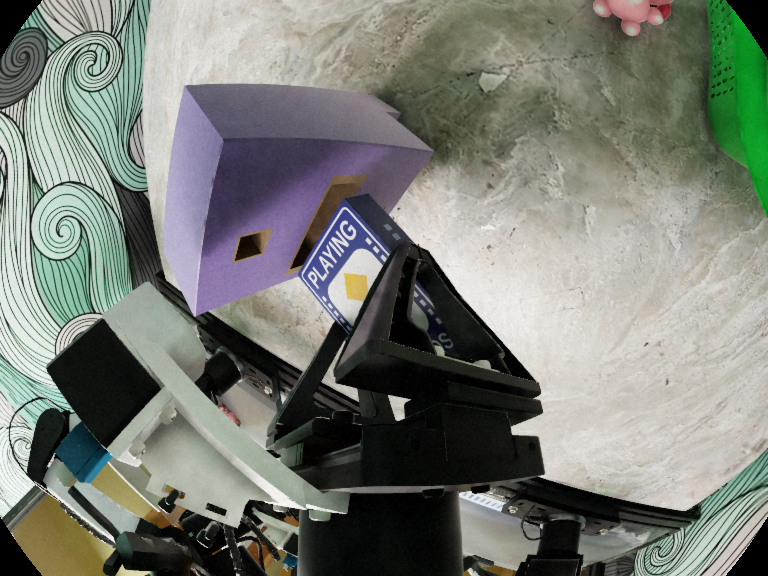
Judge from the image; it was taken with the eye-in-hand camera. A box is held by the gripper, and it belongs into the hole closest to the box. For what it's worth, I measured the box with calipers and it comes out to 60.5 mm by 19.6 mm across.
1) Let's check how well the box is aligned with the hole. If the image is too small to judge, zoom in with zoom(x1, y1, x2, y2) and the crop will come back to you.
zoom(250, 140, 410, 300)
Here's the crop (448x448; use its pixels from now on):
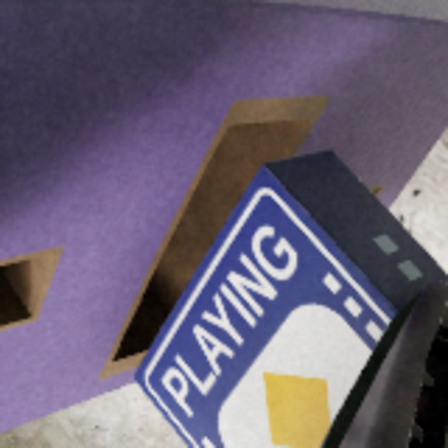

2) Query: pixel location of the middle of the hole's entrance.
(203, 246)

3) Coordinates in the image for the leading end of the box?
(222, 268)

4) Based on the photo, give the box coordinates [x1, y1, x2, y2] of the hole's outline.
[111, 118, 312, 362]

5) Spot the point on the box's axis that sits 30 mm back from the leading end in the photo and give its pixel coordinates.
(322, 385)

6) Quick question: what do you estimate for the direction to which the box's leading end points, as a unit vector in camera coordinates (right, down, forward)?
[-0.65, -0.75, 0.11]

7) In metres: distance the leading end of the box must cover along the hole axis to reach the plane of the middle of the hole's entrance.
0.008 m

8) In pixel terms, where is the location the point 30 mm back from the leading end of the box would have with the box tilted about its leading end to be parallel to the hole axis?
(319, 383)

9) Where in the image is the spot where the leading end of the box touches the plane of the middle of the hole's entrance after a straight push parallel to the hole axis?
(199, 242)

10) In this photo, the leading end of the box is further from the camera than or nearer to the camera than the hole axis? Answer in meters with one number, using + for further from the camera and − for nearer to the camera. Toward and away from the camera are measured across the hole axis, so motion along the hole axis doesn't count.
-0.003

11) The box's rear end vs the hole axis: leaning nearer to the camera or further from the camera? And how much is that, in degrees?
Further, 5°

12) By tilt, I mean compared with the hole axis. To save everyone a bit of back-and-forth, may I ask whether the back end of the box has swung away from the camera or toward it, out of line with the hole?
Away
